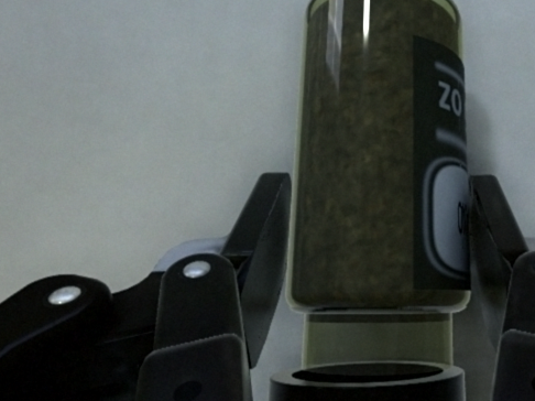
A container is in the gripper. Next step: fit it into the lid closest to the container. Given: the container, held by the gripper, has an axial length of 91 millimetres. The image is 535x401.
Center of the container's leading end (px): [378, 365]
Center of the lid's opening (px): [368, 371]
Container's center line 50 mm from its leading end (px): [381, 157]
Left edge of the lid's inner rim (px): [291, 373]
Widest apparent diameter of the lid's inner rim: 152 px
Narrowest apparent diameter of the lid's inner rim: 20 px
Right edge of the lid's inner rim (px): [443, 369]
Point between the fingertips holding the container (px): [381, 202]
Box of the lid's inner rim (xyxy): [290, 362, 442, 383]
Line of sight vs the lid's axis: 83 deg
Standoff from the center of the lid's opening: 1.5 mm
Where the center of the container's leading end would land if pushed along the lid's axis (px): [378, 372]
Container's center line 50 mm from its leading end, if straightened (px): [379, 157]
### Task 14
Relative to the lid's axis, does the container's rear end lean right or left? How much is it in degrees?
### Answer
Right, 1 deg
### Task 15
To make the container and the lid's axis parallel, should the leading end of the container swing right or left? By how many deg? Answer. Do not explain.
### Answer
Right, 1 deg
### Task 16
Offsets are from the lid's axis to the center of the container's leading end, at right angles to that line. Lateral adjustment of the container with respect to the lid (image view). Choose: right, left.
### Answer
Left
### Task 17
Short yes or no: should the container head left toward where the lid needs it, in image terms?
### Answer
Yes
